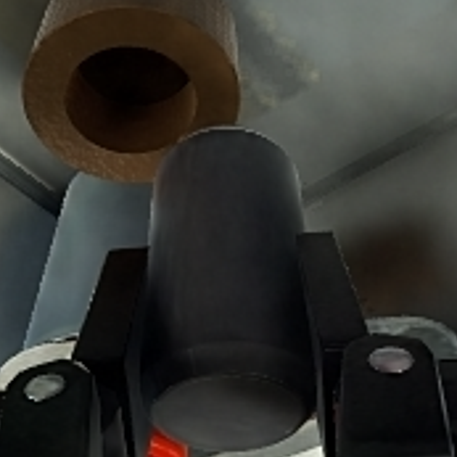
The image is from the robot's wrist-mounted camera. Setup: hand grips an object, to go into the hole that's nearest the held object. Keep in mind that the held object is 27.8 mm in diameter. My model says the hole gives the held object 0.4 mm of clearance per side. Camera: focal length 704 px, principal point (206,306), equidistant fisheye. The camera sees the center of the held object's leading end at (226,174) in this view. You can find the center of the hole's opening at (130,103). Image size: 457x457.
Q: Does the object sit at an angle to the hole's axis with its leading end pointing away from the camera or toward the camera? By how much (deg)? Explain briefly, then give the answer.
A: If it were straight, the object would be seen about 41° from end-on
It's seen about 39° from end-on
Its tail end leans 41 - 39 = 2° toward the camera, so its leading end points away from the camera
So: away, 2°
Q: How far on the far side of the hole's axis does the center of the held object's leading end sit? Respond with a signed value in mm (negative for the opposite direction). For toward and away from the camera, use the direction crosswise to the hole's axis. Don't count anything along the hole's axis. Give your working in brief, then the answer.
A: Leading end at (226,174), hole at (130,103)
Gap along the axis ≈ 20.2 mm
Pushed straight in, it lands at (223,113)
Its miss has a component of 7.1 px away from the camera
Scale that way ≈ 3.74 px/mm
Offset = 7.1 / 3.74 = 1.9 mm
So: 1.9
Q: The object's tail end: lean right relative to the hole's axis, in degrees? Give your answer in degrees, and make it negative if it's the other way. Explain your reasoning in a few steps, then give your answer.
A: Leading end at (226,174)
50 mm back along its center line: (229,391)
If it were straight, that would be at (234,395)
The difference has a component of 6.3 px left
At about 6.68 px/mm, that's 6.3 / 6.68 = 0.9 mm
Its tail end leans asin(0.9 / 50) = 1° that way, so its leading end points right
So: -1
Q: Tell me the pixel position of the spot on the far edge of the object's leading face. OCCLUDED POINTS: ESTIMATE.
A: (221,220)
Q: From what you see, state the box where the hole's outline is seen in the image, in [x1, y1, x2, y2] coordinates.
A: [64, 46, 196, 153]
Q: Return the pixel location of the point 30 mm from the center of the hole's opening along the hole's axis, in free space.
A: (118,197)
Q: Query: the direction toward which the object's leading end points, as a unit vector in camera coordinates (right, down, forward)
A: [0.01, -0.77, 0.64]
